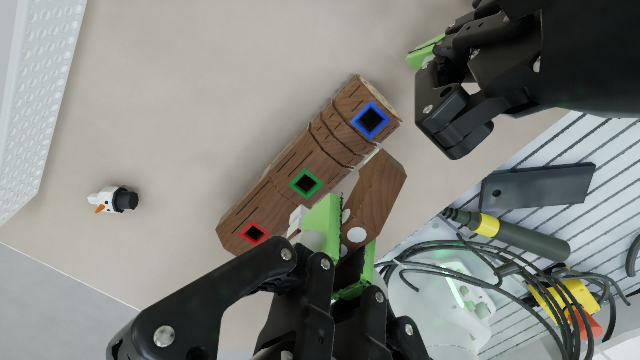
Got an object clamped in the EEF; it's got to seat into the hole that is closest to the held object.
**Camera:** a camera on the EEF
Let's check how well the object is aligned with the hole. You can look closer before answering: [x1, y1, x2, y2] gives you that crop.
[250, 160, 350, 260]
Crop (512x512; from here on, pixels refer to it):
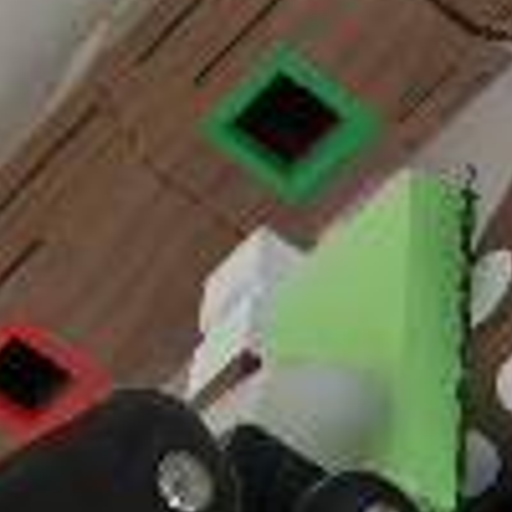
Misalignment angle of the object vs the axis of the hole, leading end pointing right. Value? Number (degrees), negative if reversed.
0
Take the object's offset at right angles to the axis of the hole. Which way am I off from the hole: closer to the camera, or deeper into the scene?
Deeper into the scene.
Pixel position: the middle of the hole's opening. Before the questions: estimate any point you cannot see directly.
(285, 124)
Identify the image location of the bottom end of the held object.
(269, 262)
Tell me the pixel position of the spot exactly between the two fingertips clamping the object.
(475, 297)
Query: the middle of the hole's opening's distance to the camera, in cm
26.1 cm
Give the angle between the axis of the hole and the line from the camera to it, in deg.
31
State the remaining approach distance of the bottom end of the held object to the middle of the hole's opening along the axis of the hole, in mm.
34.2 mm
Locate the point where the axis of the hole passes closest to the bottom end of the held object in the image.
(270, 250)
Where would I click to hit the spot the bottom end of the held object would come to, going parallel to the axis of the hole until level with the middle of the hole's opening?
(284, 136)
